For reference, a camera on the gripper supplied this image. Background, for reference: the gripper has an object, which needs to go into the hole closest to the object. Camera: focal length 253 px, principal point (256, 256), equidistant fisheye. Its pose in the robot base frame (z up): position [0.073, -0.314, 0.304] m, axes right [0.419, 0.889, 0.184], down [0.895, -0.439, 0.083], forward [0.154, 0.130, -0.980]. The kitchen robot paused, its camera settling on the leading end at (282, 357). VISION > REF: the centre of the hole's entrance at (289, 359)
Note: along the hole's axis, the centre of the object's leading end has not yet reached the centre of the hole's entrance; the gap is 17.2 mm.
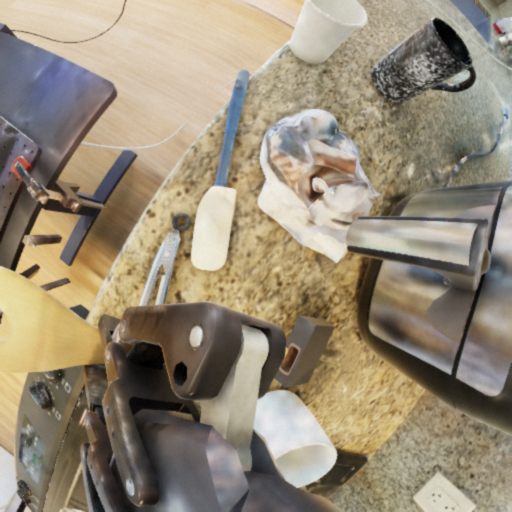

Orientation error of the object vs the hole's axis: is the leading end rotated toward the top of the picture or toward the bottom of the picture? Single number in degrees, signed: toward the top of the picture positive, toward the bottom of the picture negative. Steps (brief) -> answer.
Leading end at (282, 357)
50 mm back along its center line: (254, 357)
If it were straight, that would be at (250, 358)
The difference has a component of 0.7 px toward the top of the picture
At about 1.02 px/mm, that's 0.7 / 1.02 = 0.7 mm
Its back end leans asin(0.7 / 50) = 1° that way, so its leading end points toward the bottom of the picture
Final answer: -1

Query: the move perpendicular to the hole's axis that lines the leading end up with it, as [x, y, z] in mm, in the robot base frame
[2.7, -3.3, -0.4]

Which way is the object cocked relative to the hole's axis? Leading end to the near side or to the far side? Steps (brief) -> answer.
If it were straight, the object would be seen about 38° from end-on
It's seen about 32° from end-on
Its back end leans 38 - 32 = 6° to the near side, so its leading end points to the far side
Final answer: Far side

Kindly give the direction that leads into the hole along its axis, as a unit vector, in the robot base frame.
[0.62, 0.58, -0.52]

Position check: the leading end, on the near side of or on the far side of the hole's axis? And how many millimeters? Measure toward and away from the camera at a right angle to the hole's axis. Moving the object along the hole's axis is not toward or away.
2.8 mm to the near side

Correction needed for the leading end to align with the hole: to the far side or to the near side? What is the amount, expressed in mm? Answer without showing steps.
2.8 mm to the far side
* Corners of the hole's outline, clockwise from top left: (290, 344), (299, 350), (288, 373), (280, 367)
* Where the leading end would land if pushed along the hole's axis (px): (291, 356)
